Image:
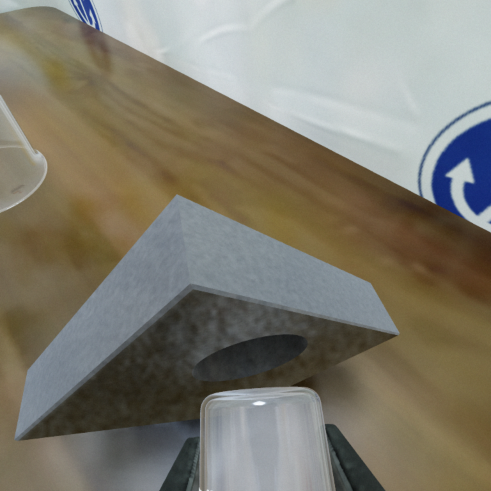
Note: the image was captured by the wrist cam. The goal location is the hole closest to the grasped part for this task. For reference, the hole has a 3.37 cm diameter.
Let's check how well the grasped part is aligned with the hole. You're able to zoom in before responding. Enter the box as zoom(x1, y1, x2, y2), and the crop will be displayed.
zoom(140, 251, 380, 491)
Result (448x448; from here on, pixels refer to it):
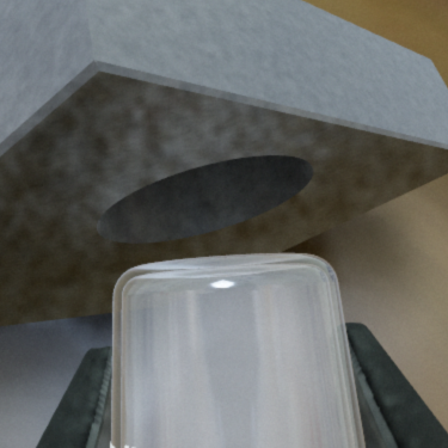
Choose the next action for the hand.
Swing the grasped part's tail end 10.9 deg right and 6.9 deg to the near side, pivoting on its leading end. Shift the grasped part 3 mm to the near side. Then guide it straight in.
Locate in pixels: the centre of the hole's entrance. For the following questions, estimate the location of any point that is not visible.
[208, 203]
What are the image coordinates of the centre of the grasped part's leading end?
[223, 261]
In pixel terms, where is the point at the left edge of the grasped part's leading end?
[120, 268]
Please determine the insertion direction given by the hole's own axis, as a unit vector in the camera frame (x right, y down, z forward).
[-0.24, -0.77, 0.59]
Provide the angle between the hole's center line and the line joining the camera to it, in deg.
74.3 deg
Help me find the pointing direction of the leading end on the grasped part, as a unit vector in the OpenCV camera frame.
[-0.06, -0.87, 0.50]
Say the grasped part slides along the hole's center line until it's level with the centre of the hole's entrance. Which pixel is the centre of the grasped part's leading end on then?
[209, 208]
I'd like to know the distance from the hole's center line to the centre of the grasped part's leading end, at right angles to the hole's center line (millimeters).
3 mm
